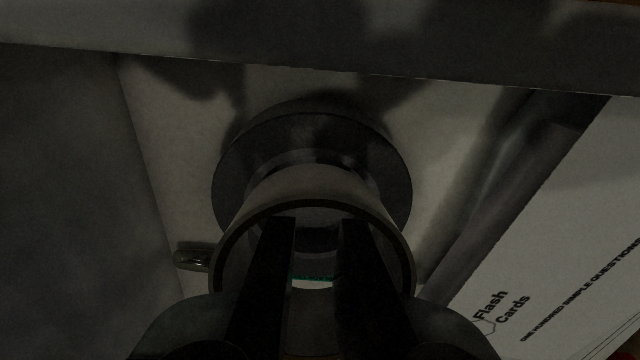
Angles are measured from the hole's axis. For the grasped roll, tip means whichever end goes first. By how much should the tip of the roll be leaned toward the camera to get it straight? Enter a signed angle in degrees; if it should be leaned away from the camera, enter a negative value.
13°

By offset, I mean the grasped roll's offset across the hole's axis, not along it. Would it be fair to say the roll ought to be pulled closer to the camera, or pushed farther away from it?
pushed

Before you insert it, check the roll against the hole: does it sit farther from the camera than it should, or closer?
Closer
